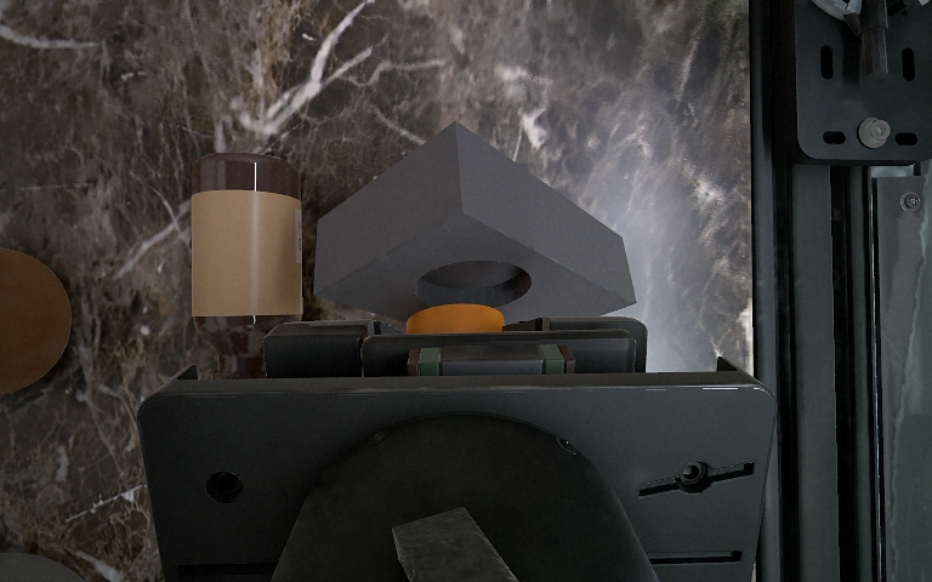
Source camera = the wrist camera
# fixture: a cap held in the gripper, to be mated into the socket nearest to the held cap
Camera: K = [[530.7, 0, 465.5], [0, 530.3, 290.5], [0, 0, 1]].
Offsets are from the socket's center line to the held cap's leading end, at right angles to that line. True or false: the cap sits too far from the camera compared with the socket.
True

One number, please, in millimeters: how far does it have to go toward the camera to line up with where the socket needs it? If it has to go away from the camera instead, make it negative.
+16 mm

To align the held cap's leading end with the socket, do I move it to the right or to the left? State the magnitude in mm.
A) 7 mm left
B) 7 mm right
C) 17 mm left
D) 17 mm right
B

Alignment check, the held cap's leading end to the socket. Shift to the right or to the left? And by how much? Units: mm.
Right, 7 mm
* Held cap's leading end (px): x=455, y=322
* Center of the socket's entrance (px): x=473, y=288
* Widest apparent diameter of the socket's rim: 118 px
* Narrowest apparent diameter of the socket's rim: 50 px
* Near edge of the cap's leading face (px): x=452, y=304
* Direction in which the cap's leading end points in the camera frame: [-0.07, -0.91, 0.40]
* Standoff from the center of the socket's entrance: 5 mm
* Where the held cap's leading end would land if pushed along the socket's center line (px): x=454, y=309
